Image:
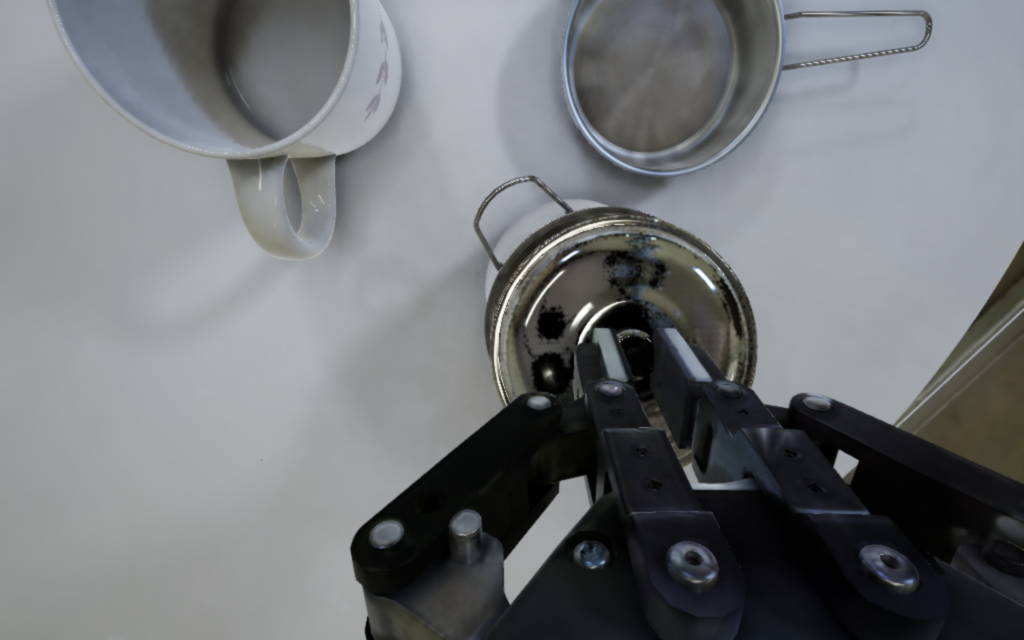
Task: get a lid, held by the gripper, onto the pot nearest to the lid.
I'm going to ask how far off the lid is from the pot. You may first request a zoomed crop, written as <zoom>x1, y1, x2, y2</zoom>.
<zoom>330, 20, 820, 510</zoom>
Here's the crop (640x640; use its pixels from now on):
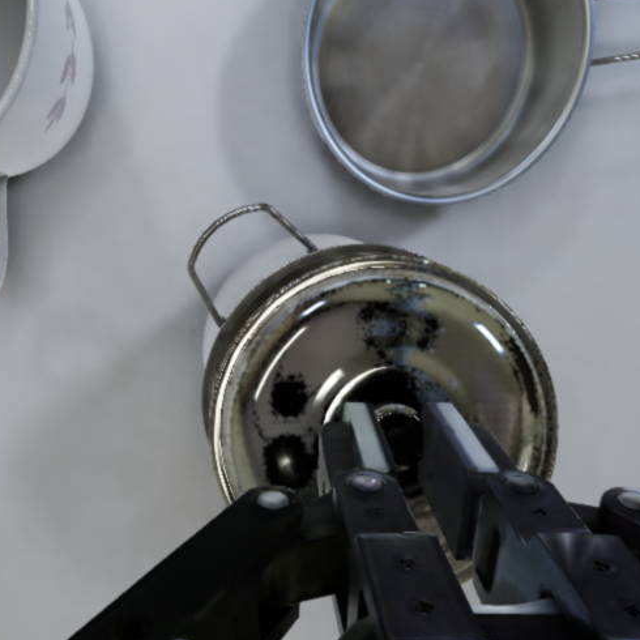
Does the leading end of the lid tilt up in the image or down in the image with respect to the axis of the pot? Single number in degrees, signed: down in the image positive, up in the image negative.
16
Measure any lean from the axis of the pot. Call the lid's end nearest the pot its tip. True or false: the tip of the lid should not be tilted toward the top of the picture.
False
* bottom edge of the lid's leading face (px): (379, 602)
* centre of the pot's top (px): (353, 398)
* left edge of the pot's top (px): (200, 403)
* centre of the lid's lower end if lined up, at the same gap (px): (378, 430)
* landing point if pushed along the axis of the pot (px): (357, 399)
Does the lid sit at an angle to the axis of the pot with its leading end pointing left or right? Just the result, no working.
right
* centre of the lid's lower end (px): (382, 430)
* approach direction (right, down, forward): [-0.09, -0.32, 0.95]
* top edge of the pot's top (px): (363, 242)
